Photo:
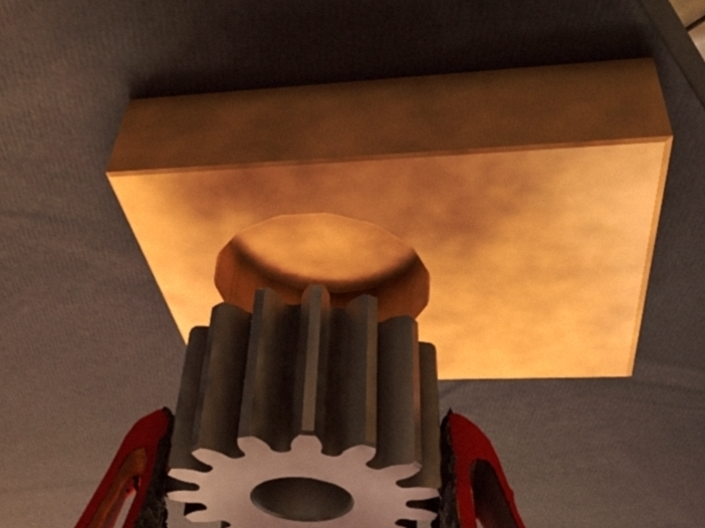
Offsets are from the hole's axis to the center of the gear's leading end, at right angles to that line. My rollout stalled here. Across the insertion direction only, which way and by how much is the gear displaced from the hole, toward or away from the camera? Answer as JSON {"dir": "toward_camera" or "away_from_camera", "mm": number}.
{"dir": "toward_camera", "mm": 16}
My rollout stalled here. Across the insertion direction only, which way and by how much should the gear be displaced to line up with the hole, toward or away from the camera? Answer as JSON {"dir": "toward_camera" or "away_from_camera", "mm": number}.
{"dir": "away_from_camera", "mm": 16}
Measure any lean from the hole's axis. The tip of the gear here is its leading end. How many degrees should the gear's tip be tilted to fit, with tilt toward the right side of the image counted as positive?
2°
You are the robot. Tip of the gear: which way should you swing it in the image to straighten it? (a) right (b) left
a
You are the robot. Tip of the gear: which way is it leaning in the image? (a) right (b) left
b
